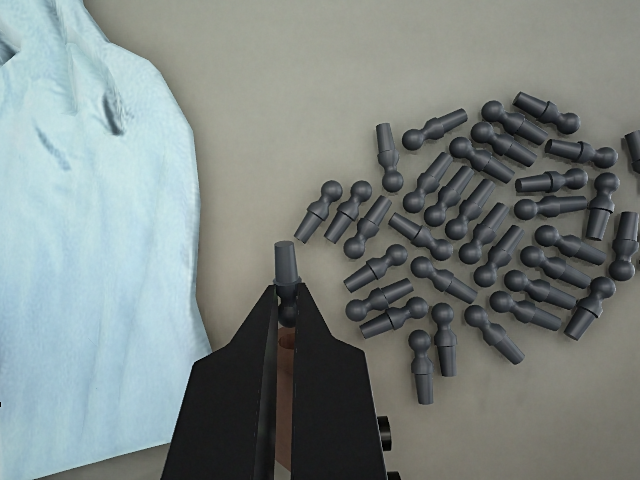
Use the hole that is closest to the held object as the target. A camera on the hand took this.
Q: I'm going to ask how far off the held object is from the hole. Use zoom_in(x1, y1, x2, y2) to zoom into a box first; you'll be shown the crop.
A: zoom_in(230, 200, 390, 360)
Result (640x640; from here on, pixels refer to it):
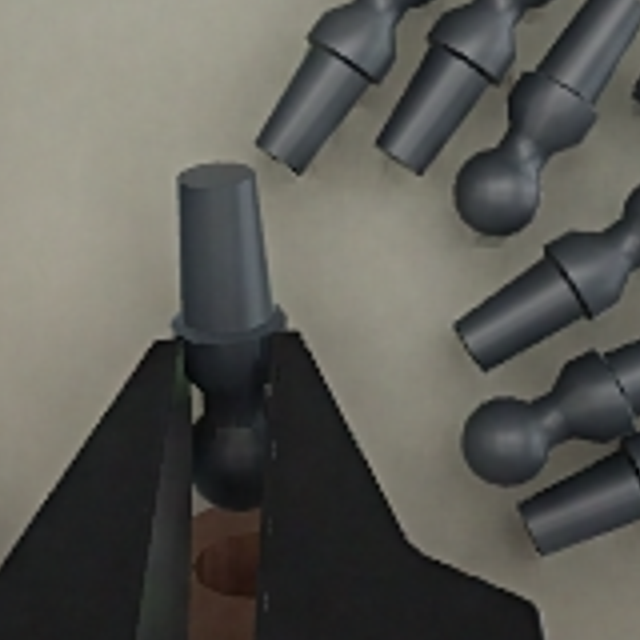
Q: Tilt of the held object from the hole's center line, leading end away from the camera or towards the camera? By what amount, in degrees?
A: 1° away
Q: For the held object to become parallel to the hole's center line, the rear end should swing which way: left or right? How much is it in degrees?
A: 1° right
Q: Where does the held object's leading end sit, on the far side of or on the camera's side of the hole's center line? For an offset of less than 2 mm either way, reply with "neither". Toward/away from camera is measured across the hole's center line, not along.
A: neither
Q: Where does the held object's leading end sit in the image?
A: (244, 505)
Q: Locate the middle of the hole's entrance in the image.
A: (255, 563)
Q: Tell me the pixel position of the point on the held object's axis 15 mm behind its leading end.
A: (226, 295)
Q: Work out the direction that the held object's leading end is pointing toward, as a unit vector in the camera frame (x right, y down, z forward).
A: [0.05, 0.94, 0.33]
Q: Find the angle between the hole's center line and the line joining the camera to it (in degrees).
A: 59
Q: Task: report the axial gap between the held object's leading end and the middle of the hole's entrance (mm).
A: 5
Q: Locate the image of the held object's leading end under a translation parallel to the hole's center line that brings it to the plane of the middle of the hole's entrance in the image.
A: (247, 567)
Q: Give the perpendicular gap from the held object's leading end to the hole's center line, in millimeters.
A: 1
